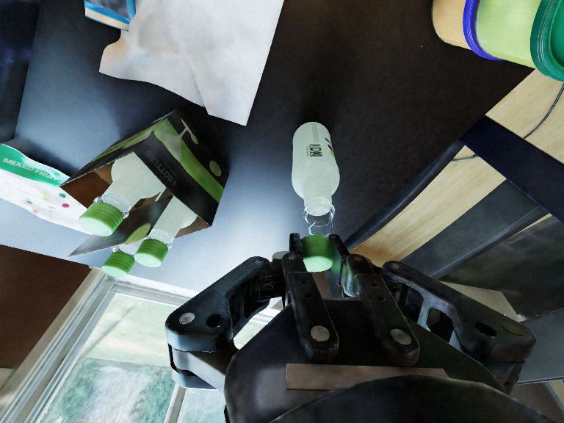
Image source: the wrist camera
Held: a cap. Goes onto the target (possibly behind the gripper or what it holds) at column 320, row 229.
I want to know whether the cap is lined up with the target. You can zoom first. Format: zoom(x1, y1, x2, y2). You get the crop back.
zoom(270, 190, 370, 290)
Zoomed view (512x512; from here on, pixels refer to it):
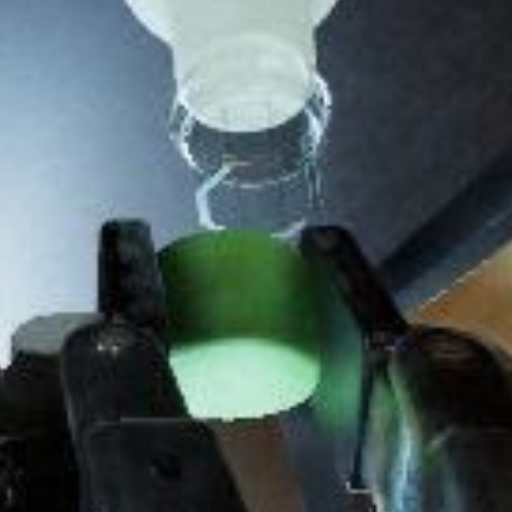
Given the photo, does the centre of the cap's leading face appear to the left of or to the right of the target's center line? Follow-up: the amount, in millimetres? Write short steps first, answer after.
Leading end at (224, 274), target at (259, 201)
Gap along the axis ≈ 13.9 mm
Pushed straight on, it lands at (219, 204)
Its miss has a component of 39.8 px to the left
Scale that way ≈ 6.4 px/mm
Offset = 39.8 / 6.4 = 6.2 mm
=> Left, 6.2 mm
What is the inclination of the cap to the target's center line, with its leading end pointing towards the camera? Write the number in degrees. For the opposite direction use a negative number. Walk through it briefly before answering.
Leading end at (224, 274)
10 mm back along its center line: (229, 334)
If it were straight, that would be at (228, 330)
The difference has a component of 4.5 px further from the camera
At about 4.06 px/mm, that's 4.5 / 4.06 = 1.1 mm
Its rear end leans asin(1.1 / 10) = 6° that way, so its leading end points nearer to the camera
=> 6
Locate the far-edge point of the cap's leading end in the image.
(229, 316)
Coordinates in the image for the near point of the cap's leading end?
(219, 227)
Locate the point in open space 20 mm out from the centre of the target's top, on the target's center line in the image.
(270, 305)
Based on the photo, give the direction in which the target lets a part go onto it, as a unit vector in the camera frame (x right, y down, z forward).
[0.05, -0.69, 0.72]
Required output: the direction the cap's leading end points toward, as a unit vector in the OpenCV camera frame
[0.02, -0.77, 0.64]
